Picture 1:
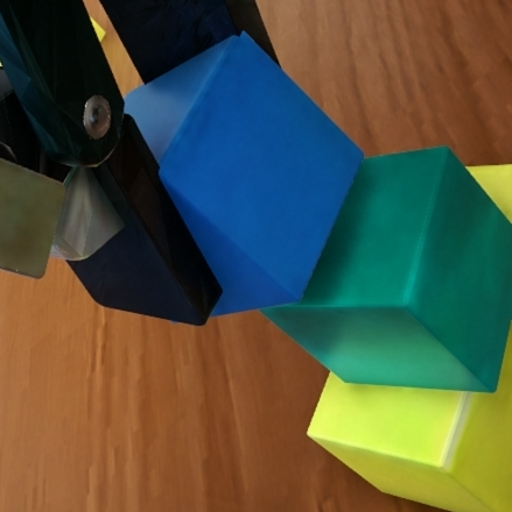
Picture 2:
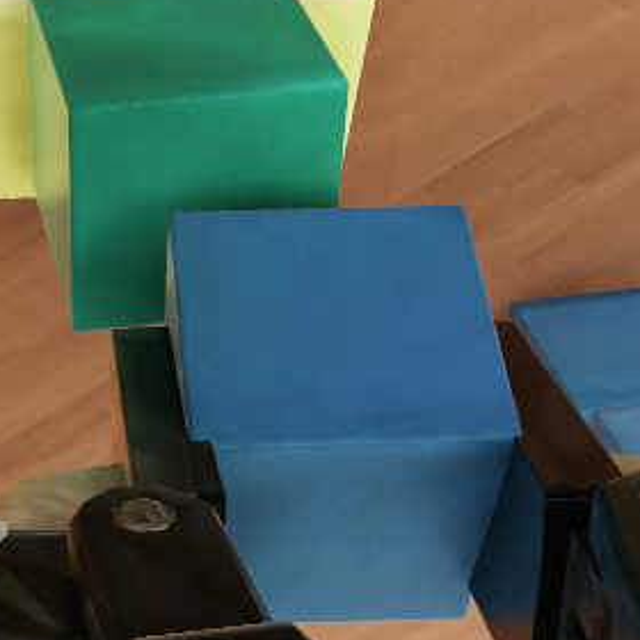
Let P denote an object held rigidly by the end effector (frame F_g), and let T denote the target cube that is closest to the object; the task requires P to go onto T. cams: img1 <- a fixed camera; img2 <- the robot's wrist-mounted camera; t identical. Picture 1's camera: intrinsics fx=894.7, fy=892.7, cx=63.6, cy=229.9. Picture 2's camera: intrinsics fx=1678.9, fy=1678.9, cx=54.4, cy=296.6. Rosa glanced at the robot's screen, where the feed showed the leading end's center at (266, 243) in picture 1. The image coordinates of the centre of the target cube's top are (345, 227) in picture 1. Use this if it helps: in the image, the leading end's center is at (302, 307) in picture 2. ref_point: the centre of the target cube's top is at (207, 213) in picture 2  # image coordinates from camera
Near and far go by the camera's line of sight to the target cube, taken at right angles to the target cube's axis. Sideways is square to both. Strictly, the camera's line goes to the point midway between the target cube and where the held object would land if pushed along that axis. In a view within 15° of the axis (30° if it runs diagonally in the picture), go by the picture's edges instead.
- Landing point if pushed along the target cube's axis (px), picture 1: (298, 272)
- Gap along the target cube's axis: 9.2 mm
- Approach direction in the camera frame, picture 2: [-0.16, -0.59, 0.79]
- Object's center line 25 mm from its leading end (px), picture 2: (334, 506)
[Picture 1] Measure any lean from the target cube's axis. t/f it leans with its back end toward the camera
false
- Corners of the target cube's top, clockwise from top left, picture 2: (67, 108), (354, 79), (331, 307), (71, 337)
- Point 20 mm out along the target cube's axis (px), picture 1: (276, 158)
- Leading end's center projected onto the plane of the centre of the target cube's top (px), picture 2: (279, 256)
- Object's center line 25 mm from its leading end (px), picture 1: (156, 142)
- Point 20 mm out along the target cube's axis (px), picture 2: (256, 328)
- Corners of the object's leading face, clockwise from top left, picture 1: (239, 197), (367, 153), (301, 303), (173, 325)
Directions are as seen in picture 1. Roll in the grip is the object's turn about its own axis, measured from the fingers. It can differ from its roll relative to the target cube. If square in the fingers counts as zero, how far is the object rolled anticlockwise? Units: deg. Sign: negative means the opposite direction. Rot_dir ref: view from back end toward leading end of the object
1
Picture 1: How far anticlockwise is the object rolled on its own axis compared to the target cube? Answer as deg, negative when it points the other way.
1
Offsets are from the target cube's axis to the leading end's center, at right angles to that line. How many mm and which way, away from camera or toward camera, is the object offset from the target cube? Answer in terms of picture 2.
9.2 mm away from the camera.
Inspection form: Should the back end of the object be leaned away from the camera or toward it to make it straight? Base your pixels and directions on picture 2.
The back end should be leaned 7° toward the camera.
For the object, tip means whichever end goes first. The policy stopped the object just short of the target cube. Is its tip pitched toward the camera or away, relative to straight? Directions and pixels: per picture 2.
Its tip is pitched toward the camera.
